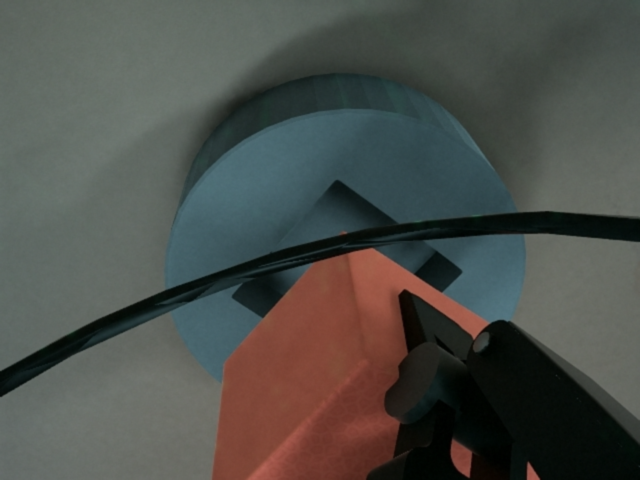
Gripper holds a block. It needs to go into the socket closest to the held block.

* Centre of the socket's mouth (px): [347, 284]
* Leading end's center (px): [357, 344]
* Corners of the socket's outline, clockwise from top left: [338, 176], [464, 271], [354, 377], [230, 297]
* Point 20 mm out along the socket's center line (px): [352, 314]
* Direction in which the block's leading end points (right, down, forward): [-0.06, -0.49, 0.87]
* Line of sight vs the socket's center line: 32 deg
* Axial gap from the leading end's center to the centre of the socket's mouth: 42.5 mm
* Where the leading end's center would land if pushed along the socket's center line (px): [346, 274]
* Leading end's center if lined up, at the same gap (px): [358, 354]
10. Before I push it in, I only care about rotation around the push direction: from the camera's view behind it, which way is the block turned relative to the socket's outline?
Counterclockwise
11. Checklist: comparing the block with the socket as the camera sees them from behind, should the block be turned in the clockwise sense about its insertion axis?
Yes
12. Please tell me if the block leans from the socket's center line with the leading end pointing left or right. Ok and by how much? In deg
0 deg
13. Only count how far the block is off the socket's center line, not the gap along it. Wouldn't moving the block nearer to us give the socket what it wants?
No
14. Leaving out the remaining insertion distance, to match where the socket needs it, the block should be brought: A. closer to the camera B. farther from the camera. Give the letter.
B
